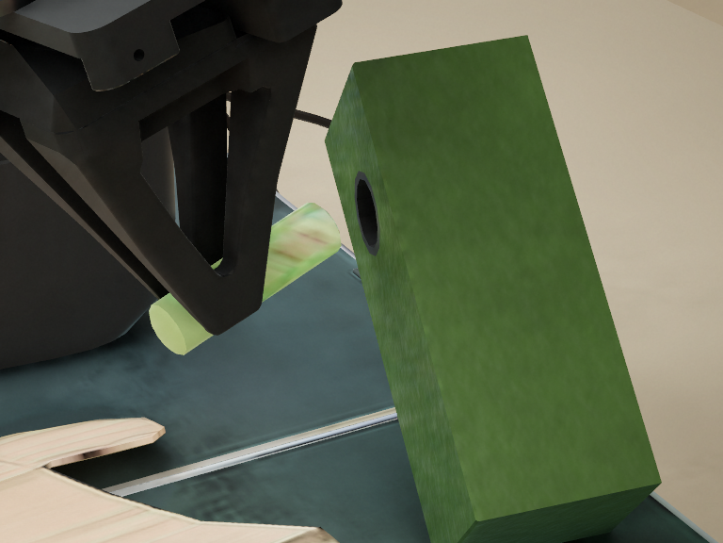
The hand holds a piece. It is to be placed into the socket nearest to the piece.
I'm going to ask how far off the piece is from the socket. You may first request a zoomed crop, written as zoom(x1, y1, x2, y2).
zoom(220, 120, 400, 300)
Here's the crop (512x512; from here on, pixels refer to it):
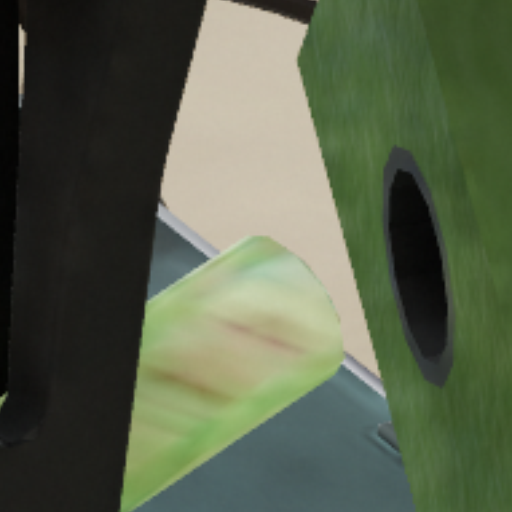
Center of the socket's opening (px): (417, 266)
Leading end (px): (299, 298)
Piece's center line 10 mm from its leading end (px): (210, 358)
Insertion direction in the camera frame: [0.96, -0.17, 0.24]
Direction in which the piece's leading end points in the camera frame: [0.75, -0.51, 0.43]
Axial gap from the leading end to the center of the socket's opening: 9.6 mm
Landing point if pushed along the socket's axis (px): (407, 280)
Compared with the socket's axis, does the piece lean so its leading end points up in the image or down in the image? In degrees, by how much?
21° up
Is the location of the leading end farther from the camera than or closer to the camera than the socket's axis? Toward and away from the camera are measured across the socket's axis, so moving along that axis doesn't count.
Farther
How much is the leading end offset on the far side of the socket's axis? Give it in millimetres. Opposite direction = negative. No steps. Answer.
+4.5
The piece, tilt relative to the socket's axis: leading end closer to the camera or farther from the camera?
Farther
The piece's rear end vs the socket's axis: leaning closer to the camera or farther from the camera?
Closer
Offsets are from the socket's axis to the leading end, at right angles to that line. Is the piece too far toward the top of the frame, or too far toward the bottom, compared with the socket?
Too far toward the bottom
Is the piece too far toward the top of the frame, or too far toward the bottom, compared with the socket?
Too far toward the bottom
